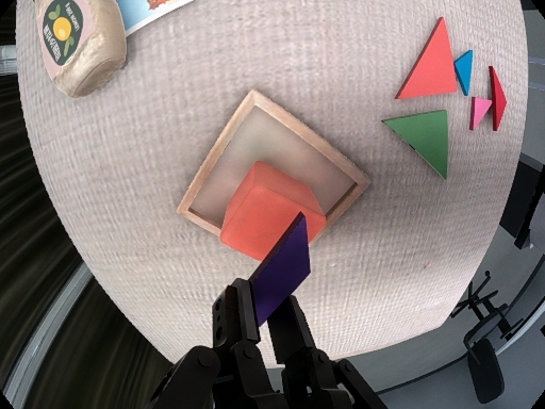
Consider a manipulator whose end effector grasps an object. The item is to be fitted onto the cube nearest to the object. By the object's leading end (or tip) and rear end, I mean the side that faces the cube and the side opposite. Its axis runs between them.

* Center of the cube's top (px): (272, 233)
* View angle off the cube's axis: 36 degrees
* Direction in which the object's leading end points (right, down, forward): [-0.23, -0.41, 0.88]
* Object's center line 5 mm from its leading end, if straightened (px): (276, 282)
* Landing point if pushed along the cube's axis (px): (273, 240)
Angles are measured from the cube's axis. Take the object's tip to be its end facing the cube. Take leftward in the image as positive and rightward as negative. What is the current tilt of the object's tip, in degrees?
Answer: 12°
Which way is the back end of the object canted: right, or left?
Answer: It's canted right.
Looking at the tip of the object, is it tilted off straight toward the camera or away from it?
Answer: Away
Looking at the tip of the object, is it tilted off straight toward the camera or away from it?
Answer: Away
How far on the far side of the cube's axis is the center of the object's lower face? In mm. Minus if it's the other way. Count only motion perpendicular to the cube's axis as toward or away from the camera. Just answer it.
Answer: 5.6
